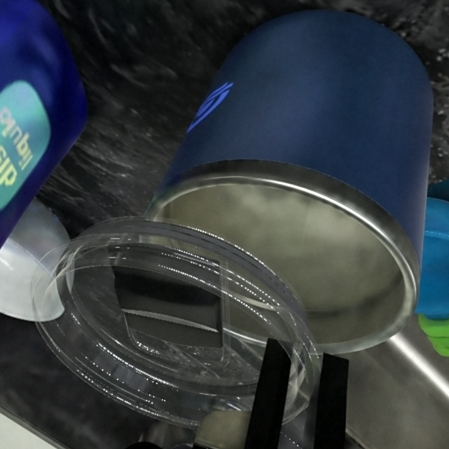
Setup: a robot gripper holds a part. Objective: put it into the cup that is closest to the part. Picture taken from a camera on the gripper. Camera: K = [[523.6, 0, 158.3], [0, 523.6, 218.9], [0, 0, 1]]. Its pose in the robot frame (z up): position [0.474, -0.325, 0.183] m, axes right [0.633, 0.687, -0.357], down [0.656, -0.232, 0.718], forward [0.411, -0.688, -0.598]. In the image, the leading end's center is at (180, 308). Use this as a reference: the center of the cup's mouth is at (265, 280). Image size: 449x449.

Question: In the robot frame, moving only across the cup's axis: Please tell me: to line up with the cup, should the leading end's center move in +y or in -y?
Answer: +y
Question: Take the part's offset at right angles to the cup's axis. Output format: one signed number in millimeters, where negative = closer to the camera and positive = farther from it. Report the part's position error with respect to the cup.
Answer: 5.0
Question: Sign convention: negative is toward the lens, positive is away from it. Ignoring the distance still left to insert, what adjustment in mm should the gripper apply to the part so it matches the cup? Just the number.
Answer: -5.0
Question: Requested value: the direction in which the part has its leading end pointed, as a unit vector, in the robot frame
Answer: [0.04, -0.08, -1.00]
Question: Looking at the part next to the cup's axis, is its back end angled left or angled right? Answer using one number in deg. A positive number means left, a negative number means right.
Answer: -1
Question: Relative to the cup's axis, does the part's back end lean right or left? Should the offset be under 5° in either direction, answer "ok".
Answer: ok
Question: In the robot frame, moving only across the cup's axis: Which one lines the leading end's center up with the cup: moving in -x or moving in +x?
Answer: +x
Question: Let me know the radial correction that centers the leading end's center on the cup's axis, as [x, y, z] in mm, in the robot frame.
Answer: [13.2, 18.9, 0.0]
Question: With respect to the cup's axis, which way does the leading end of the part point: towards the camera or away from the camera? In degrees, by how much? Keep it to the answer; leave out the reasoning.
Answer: Away, 5°
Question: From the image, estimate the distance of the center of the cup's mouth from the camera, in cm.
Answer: 17.5 cm
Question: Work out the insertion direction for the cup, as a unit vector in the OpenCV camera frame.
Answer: [0.36, -0.72, 0.60]
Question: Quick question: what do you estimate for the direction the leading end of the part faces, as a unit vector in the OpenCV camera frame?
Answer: [0.33, -0.67, 0.67]
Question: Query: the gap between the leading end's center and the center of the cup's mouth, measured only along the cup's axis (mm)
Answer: 18.0 mm
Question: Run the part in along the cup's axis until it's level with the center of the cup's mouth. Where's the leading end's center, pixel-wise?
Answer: (197, 264)
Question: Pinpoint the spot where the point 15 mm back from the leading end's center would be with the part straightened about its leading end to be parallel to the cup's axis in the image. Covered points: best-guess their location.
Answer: (163, 349)
